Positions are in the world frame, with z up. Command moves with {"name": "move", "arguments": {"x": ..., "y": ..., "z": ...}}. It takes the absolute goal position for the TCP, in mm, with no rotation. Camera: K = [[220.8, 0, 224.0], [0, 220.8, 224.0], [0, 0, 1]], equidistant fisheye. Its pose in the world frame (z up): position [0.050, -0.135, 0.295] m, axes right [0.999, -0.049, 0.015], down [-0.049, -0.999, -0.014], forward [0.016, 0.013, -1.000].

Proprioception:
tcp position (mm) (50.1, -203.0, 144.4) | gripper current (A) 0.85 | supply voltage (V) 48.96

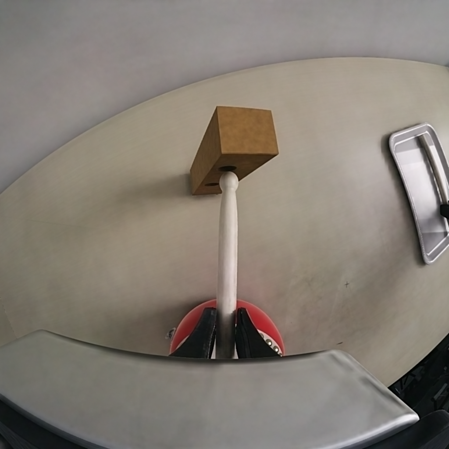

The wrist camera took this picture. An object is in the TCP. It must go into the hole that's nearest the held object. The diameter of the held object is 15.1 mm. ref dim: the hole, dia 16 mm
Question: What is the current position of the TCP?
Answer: (50.1, -203.0, 144.4)
